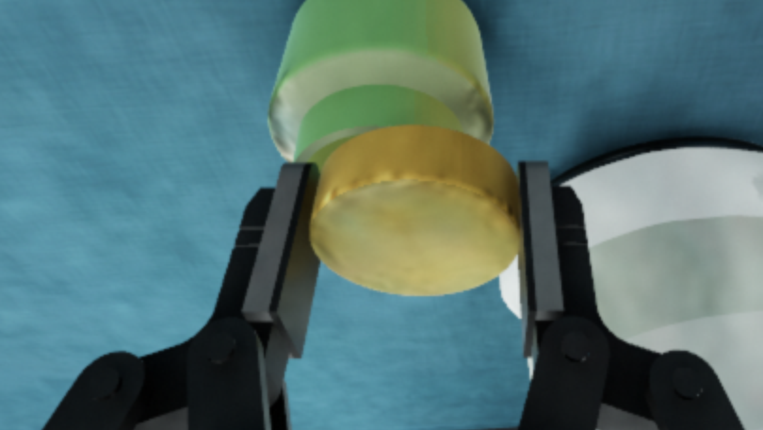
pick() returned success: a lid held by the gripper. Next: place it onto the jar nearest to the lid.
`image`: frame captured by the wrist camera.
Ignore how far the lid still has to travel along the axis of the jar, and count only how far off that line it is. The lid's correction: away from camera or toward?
Away from the camera.
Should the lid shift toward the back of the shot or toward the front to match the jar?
Toward the back
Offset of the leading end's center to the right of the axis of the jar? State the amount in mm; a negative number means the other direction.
9
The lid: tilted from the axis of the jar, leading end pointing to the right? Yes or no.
Yes
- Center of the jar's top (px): (380, 184)
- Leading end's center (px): (419, 191)
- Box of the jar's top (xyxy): [290, 125, 467, 233]
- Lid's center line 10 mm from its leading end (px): (417, 226)
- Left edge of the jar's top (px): (290, 183)
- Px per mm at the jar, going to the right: 4.2
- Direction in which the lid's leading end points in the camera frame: [0.00, -0.70, 0.71]
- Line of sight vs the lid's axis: 53.2 degrees
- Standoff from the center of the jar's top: 3 mm
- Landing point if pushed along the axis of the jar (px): (419, 181)
